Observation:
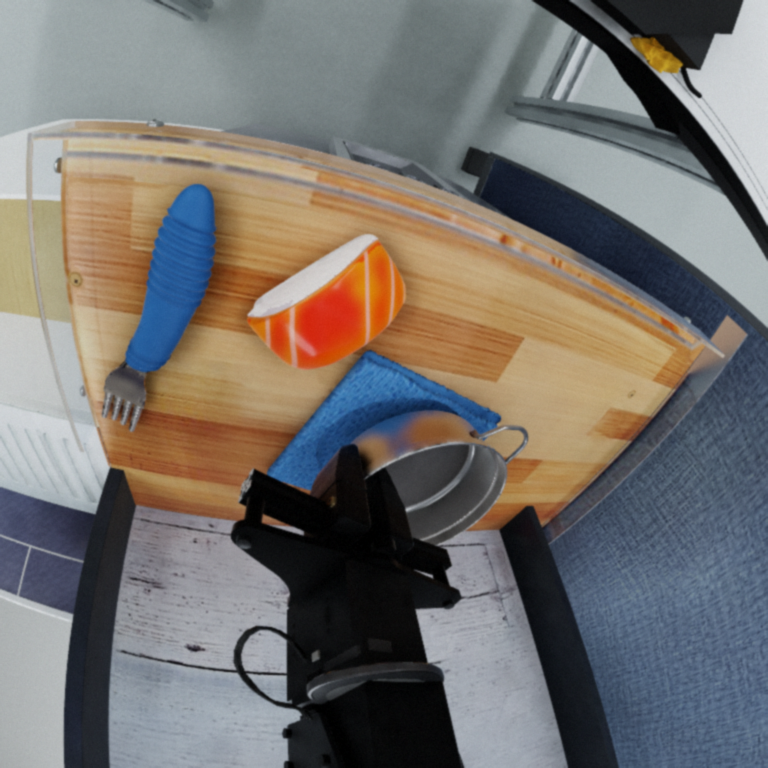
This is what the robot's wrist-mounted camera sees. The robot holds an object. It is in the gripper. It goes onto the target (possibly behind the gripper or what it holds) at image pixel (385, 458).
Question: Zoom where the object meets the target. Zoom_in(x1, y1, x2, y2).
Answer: zoom_in(170, 170, 600, 600)
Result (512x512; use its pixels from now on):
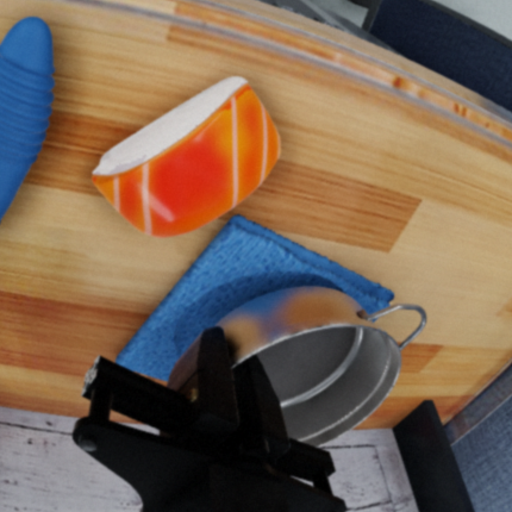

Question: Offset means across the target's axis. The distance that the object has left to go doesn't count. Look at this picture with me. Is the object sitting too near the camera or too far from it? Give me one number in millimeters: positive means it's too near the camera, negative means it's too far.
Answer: +1.8 mm

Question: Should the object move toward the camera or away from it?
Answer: away

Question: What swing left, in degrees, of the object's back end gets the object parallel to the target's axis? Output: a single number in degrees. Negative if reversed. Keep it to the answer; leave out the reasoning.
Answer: 8.9

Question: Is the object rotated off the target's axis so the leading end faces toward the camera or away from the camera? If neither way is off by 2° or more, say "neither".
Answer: Away
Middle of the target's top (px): (256, 343)
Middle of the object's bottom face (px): (280, 354)
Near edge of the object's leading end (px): (268, 290)
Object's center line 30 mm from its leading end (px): (301, 402)
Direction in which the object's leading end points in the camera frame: [-0.28, -0.58, 0.77]
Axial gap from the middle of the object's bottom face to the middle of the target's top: 10.6 mm
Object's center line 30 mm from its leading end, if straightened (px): (292, 407)
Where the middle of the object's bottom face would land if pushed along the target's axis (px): (276, 337)
